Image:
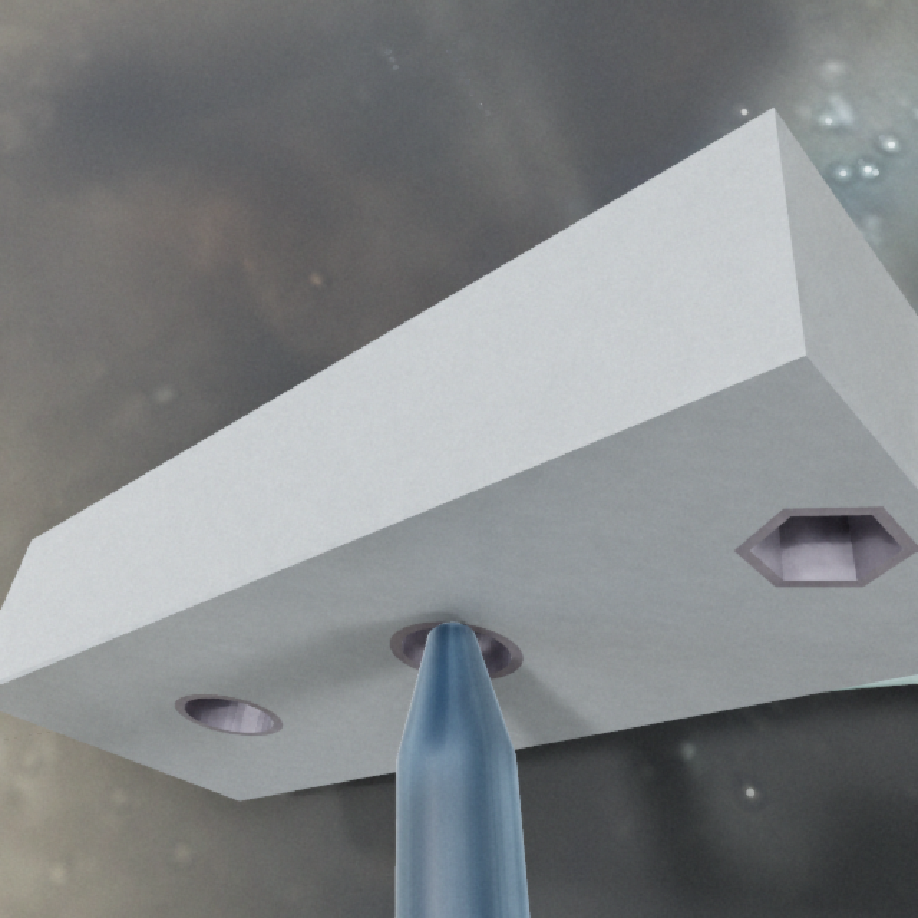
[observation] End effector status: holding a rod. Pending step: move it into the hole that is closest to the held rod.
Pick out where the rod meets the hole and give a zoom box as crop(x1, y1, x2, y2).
crop(260, 428, 750, 918)
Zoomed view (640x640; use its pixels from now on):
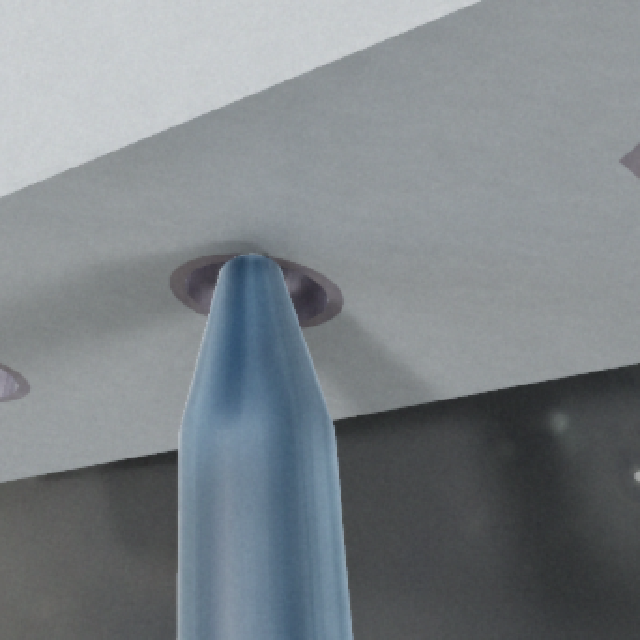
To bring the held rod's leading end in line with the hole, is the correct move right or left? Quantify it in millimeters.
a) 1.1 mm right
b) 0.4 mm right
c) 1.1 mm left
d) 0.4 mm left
a
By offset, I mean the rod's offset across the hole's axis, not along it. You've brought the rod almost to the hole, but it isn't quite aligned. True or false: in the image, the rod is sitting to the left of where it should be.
True
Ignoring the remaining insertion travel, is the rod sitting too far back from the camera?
No.
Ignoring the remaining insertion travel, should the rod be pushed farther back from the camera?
Yes.
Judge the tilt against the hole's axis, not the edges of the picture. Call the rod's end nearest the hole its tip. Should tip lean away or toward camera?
toward
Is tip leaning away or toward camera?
away
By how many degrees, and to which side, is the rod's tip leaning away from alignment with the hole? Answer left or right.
8 degrees, left
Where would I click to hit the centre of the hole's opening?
(256, 293)
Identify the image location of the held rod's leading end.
(250, 264)
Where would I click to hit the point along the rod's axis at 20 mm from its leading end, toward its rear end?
(257, 443)
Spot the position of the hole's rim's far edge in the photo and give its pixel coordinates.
(252, 322)
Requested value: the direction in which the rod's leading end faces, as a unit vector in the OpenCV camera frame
[-0.04, -0.72, 0.69]
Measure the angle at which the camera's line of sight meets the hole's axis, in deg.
66
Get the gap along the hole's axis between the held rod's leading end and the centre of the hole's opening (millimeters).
1.9
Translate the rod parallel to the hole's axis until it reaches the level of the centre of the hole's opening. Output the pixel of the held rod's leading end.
(252, 248)
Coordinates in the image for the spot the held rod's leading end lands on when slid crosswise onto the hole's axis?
(254, 309)
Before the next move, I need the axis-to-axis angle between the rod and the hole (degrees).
12
